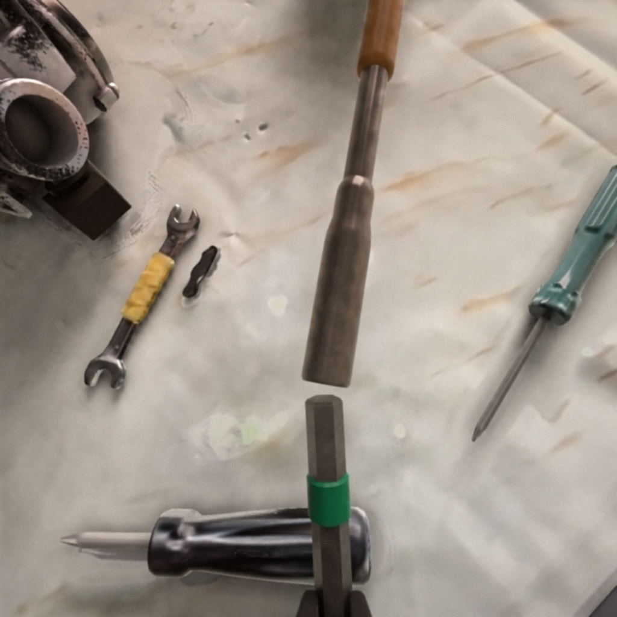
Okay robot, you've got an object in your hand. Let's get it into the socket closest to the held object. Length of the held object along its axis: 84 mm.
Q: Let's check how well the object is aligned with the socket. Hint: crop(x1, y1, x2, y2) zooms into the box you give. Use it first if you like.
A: crop(240, 370, 410, 540)
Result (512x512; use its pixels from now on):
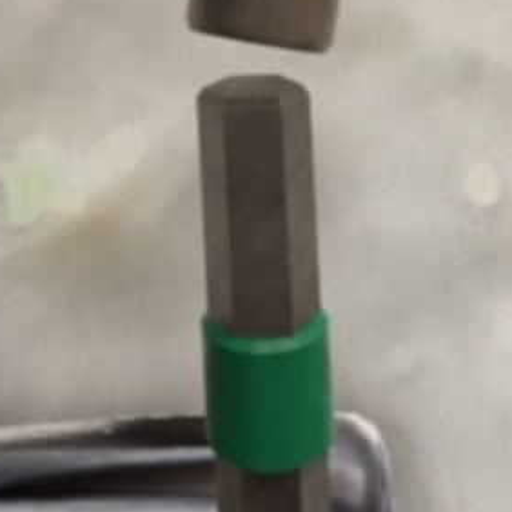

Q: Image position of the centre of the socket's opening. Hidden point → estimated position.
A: [257, 41]

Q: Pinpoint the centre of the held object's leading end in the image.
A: [252, 85]

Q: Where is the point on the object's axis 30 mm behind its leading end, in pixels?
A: [271, 455]

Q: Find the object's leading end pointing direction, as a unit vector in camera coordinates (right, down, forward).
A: [-0.05, -1.00, 0.00]

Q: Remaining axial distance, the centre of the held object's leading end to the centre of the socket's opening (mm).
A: 3.5 mm

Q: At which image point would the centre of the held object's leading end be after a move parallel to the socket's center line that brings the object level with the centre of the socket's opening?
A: [259, 41]

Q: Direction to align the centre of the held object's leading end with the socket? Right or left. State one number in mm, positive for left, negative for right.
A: 0.2

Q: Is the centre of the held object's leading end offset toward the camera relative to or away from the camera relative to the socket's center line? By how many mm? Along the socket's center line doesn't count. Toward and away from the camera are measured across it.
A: Hard to tell from this view: somewhere between 4.0 mm toward and 12.0 mm away. I'd look again from closer, or from another side.

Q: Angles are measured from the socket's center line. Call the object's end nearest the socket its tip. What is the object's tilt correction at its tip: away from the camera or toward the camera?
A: The tip needs 11° away from the camera.

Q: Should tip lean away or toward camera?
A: away

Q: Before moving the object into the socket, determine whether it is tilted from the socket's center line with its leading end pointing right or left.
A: left
